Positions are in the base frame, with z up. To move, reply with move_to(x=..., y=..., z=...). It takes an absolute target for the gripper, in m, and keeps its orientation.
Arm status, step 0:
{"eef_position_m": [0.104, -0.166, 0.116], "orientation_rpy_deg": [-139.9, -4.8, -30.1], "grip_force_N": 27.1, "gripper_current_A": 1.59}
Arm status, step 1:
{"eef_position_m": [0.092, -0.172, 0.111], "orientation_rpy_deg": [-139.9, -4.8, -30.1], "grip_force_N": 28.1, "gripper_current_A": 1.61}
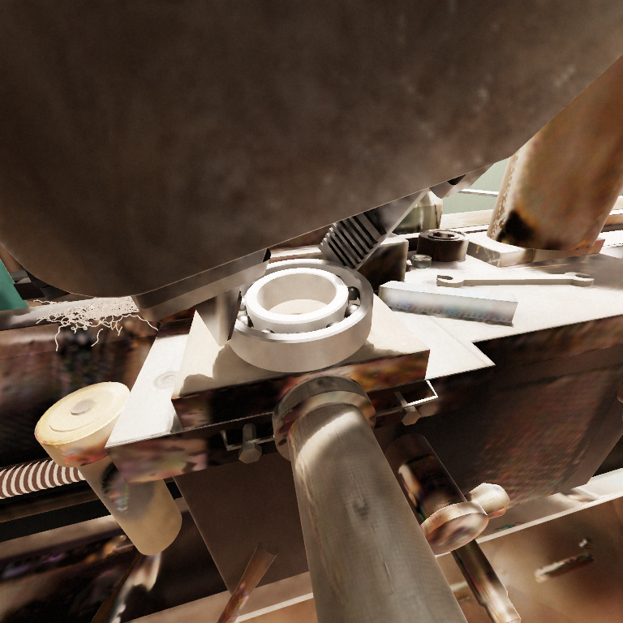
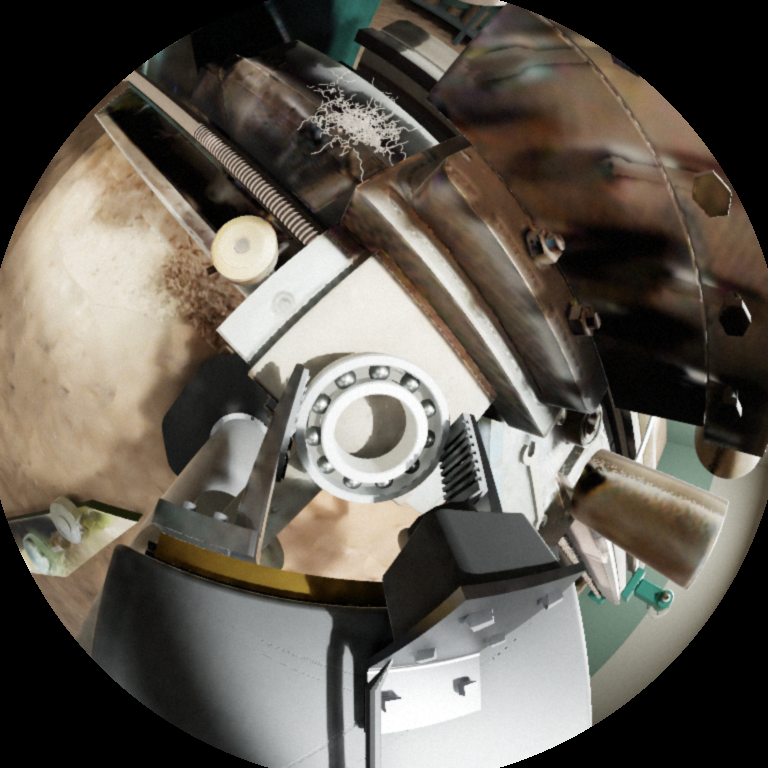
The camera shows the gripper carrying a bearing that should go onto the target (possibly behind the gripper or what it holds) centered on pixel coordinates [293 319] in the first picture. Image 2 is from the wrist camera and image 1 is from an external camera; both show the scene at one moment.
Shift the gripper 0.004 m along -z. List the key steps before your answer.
Now at [0.092, -0.172, 0.111]
Move by [0.000, 0.000, -0.004]
x: 0.092 + 0.000 = 0.092
y: -0.172 + 0.000 = -0.172
z: 0.111 - 0.004 = 0.107
Answer: move_to(x=0.092, y=-0.172, z=0.107)

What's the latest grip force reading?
28.1 N

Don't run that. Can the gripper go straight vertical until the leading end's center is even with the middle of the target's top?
move_to(x=0.092, y=-0.172, z=0.098)
